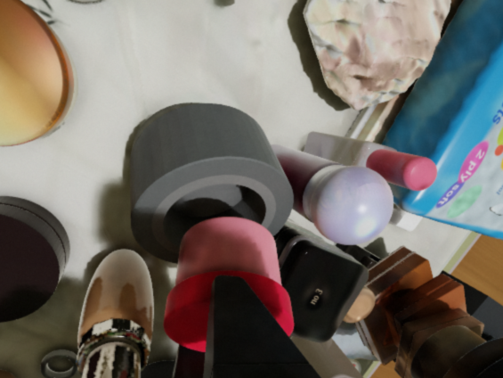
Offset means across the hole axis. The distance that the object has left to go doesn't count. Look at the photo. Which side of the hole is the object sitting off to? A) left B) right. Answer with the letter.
B
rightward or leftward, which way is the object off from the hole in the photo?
rightward
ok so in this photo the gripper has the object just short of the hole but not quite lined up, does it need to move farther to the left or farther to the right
farther to the left
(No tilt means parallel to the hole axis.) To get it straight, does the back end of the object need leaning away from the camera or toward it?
Away from the camera
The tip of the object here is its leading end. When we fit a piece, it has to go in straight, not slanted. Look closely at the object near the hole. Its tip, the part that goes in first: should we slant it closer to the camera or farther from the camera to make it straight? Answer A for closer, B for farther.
A
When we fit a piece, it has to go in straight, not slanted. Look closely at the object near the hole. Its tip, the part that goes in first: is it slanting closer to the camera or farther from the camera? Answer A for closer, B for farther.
B
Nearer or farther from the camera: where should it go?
nearer
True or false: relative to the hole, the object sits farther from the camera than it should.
True
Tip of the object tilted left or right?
Right
